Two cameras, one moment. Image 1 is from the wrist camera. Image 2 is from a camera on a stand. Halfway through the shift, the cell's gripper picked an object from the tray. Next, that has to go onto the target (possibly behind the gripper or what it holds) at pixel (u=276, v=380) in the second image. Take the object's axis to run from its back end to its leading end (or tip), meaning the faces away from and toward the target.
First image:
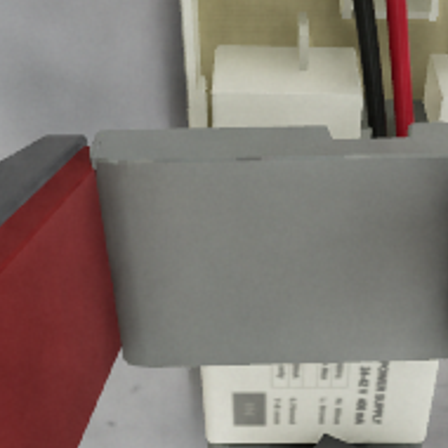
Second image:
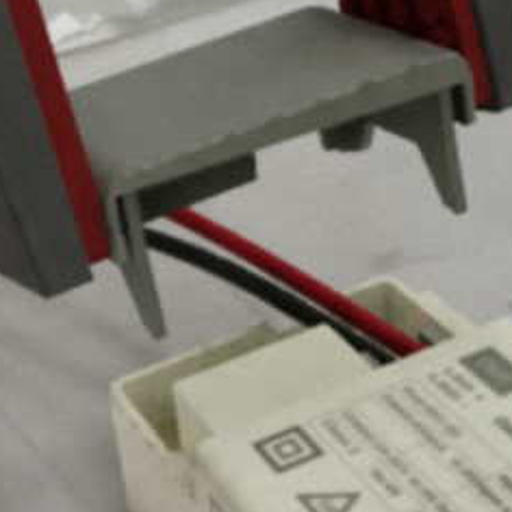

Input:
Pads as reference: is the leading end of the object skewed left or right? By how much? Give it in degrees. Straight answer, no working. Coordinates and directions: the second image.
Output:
left, 1°

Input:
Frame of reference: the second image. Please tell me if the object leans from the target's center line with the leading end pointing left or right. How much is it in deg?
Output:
right, 3°

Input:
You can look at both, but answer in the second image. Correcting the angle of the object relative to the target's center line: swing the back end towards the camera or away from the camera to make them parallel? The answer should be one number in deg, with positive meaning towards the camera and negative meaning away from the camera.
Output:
+7

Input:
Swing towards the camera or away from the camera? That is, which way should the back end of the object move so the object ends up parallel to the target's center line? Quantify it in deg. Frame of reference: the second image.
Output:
towards, 7°

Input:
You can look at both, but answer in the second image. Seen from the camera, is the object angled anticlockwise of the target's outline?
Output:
Yes

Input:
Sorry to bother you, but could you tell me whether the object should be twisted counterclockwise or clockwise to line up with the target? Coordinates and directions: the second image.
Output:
Clockwise

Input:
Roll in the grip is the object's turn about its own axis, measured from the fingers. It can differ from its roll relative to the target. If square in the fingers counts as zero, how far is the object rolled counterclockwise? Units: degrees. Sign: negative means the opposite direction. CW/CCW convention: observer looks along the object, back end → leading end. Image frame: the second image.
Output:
+1

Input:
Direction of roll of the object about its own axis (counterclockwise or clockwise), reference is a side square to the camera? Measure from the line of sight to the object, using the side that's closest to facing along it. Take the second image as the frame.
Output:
counterclockwise

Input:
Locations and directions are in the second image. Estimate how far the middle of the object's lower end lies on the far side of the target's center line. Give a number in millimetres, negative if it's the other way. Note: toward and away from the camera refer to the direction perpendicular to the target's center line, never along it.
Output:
+0.4
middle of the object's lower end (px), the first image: (289, 208)
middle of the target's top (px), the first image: (286, 136)
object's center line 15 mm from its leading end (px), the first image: (291, 270)
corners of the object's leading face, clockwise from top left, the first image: (130, 124), (443, 117), (429, 283), (153, 290)
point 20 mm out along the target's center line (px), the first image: (289, 220)
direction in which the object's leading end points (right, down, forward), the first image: [-0.03, -0.62, 0.79]
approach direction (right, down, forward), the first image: [-0.03, -0.71, 0.70]
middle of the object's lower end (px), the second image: (260, 238)
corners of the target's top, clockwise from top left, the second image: (167, 382), (326, 319), (388, 377), (222, 446)
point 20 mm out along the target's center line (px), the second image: (260, 225)
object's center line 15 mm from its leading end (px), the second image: (237, 103)
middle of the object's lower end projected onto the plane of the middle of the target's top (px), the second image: (275, 377)
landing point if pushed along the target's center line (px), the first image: (287, 133)
